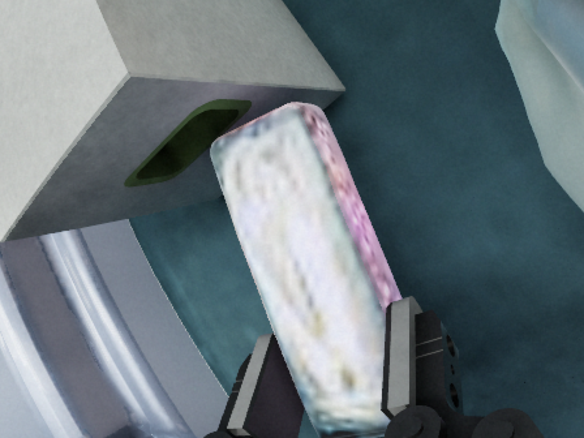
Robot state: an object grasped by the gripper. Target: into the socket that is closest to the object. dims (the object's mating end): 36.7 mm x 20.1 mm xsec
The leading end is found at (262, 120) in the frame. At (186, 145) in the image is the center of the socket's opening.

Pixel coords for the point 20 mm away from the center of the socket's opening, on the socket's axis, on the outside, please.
(218, 201)
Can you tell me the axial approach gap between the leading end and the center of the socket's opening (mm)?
5
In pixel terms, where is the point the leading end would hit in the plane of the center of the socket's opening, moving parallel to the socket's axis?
(253, 106)
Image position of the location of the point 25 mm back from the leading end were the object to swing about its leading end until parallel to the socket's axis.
(306, 189)
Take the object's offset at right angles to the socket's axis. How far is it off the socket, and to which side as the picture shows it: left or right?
24 mm to the right
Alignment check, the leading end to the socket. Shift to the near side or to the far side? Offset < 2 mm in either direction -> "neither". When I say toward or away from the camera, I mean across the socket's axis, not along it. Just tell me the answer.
neither
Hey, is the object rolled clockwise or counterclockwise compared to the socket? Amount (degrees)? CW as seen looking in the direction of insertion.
7° clockwise
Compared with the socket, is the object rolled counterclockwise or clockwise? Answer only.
clockwise
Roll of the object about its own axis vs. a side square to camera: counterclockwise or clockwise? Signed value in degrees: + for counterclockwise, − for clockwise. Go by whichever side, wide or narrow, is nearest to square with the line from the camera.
+25
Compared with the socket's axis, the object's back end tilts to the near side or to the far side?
far side
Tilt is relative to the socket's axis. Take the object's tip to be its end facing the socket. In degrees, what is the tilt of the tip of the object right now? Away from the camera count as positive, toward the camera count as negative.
-7°
